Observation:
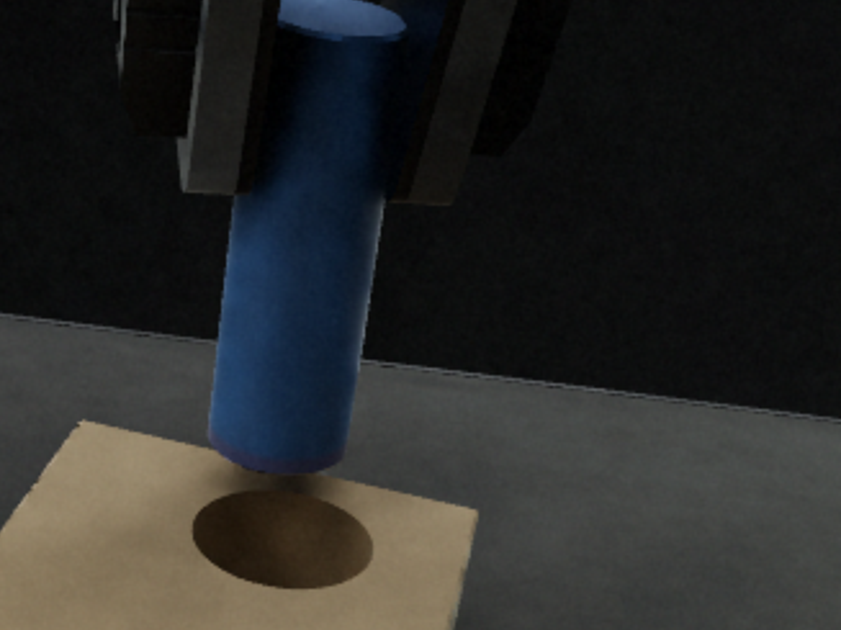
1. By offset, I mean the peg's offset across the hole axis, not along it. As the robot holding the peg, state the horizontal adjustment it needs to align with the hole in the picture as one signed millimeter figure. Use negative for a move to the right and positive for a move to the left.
-2.3 mm
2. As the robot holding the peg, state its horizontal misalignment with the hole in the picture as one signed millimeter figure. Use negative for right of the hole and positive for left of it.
+2.3 mm
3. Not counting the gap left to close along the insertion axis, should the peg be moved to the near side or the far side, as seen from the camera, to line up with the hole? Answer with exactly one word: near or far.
near
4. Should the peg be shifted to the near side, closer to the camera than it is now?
Yes
